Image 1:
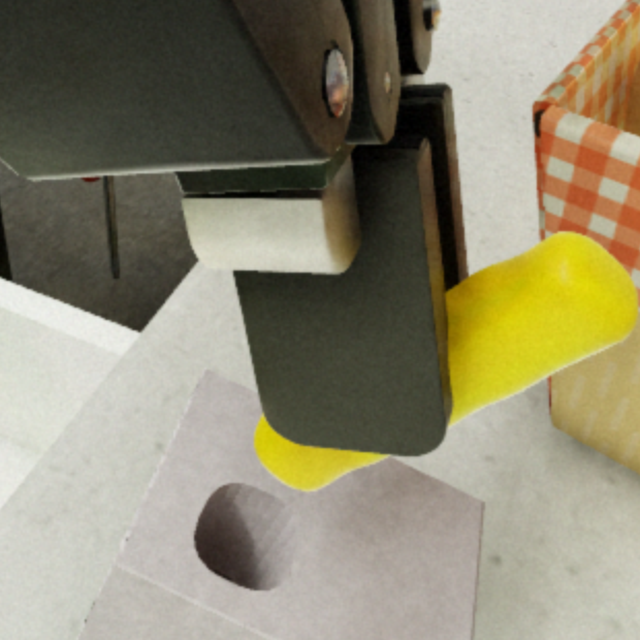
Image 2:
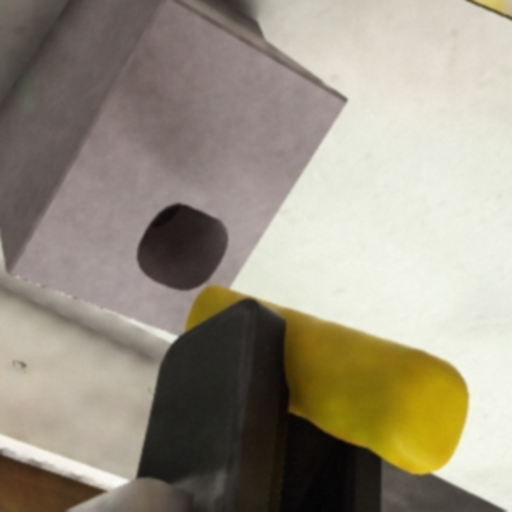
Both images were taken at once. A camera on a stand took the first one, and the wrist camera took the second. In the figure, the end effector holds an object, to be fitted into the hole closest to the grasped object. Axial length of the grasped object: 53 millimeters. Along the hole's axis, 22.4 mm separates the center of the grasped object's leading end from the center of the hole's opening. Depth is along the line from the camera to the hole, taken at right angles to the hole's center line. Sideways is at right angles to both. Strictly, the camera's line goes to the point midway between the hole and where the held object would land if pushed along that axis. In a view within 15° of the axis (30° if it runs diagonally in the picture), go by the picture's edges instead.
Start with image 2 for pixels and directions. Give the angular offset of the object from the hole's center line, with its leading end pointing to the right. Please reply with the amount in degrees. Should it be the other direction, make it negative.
-18

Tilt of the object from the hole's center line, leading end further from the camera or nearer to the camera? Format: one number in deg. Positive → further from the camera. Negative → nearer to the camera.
12

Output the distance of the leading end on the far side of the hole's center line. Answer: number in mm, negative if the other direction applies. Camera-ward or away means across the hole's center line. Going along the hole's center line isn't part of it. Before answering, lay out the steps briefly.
Image 2: leading end at (212, 324), hole at (183, 247)
Image 1: leading end at (282, 448), hole at (249, 535)
Let g be the gap along the axis, d the offset away from image 2's camera, and s the offset to the right in image 2
s ≈ -2.1 mm
In image 2 it looks 13.0 mm out along the axis: 0.52 g + 0.85 d + 0.01 s = 13.0
In image 1 it looks 11.7 mm out along the axis: 0.55 g - 0.78 d - 0.29 s = 11.7
Solving: g = 22.4 mm, d = 1.6 mm
Final answer: 1.6
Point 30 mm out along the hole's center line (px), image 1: (320, 425)
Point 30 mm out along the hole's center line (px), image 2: (234, 336)
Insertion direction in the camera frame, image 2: [-0.32, -0.40, 0.86]
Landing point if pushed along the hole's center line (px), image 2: (177, 260)
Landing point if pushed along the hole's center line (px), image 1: (233, 528)
